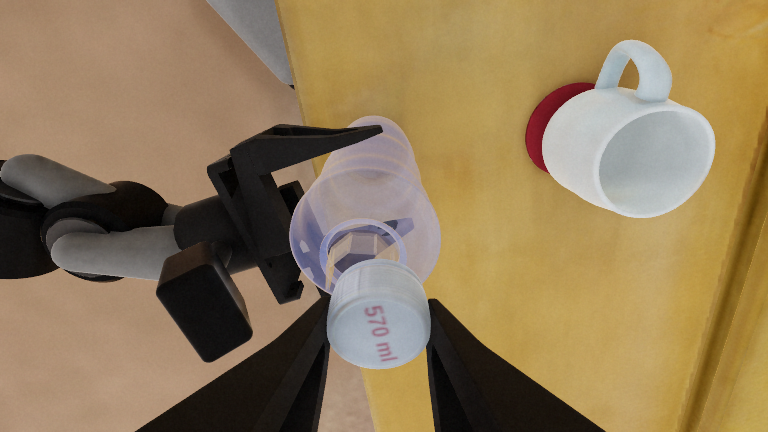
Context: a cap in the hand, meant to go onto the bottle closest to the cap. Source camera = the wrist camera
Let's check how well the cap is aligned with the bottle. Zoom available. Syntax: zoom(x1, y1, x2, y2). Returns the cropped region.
zoom(290, 220, 450, 380)
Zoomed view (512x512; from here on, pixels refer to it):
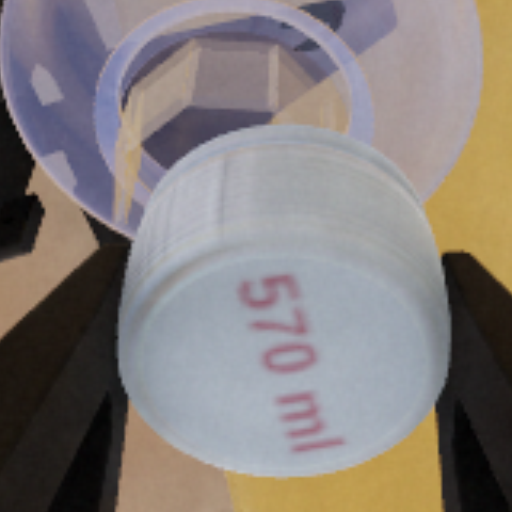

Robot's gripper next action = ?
Swing the cap's tail end 4° closer to the camera, pivoting on its leading end. Shift the cap 7.2 mm left. Then slide it straight on.
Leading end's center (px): (285, 241)
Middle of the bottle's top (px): (224, 195)
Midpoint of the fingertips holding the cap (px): (285, 294)
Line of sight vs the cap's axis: 40°
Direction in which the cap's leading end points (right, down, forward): [-0.01, -0.45, 0.90]
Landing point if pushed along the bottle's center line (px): (285, 201)
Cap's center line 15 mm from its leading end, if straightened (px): (283, 333)
